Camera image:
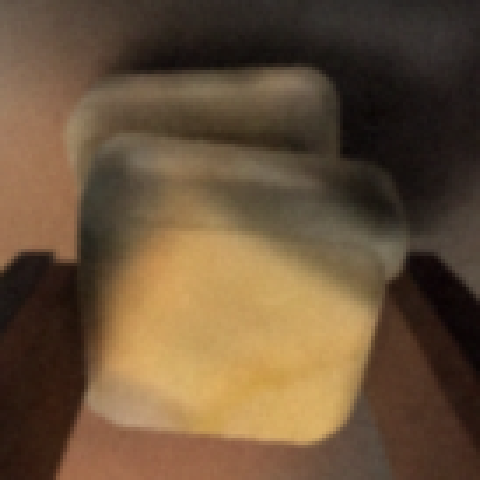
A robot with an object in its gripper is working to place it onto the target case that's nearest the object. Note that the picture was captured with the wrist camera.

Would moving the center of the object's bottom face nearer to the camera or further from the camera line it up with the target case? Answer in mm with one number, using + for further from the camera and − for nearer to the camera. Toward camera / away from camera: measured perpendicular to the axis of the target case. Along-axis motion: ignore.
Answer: 2.0
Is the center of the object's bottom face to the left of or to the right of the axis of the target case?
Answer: Right
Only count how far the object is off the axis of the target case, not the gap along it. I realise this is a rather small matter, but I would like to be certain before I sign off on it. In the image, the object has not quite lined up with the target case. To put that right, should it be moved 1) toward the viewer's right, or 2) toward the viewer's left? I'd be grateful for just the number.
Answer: 2
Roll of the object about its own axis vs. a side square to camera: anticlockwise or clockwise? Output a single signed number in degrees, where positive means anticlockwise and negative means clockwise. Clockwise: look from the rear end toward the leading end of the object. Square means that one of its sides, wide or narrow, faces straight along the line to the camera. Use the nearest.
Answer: -7.4
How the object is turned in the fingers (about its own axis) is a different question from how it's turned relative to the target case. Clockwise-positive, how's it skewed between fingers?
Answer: +6.9°
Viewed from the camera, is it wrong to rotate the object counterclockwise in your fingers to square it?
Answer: No
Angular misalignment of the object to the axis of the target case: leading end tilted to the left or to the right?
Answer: Left
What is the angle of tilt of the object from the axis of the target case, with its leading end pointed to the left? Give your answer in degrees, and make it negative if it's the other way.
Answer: 9.1
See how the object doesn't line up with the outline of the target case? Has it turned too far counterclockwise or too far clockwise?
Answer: clockwise
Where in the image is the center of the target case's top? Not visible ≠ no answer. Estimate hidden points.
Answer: (199, 240)
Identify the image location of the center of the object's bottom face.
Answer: (229, 274)
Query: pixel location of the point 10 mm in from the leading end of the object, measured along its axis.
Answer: (228, 326)
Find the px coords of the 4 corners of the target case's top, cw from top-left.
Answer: (61, 131), (313, 125), (317, 334), (112, 327)
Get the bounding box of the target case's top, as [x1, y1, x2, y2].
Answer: [61, 125, 317, 334]
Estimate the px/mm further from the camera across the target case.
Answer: 6.4
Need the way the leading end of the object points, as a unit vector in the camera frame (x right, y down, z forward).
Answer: [0.02, -0.68, 0.73]
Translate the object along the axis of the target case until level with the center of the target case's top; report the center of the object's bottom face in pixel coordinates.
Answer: (239, 240)
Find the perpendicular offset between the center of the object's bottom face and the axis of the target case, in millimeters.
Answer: 5.3 mm
